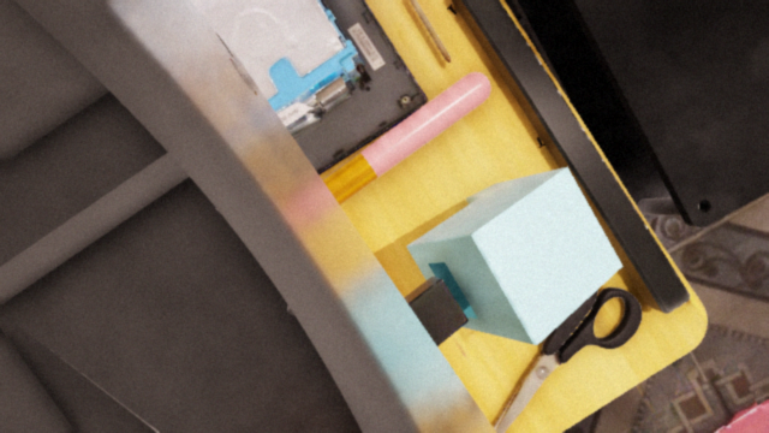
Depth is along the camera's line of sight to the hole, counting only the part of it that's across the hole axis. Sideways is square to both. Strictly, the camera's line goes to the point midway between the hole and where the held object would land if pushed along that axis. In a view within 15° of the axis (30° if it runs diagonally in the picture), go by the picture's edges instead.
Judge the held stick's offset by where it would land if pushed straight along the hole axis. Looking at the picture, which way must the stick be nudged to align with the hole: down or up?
Up
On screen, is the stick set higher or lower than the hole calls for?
lower
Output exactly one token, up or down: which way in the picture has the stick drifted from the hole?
down
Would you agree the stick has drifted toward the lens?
Yes
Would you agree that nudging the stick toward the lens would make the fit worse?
Yes
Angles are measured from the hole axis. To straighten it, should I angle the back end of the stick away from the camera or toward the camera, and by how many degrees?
Toward the camera, 10.5 degrees
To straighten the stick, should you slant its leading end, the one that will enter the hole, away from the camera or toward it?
away
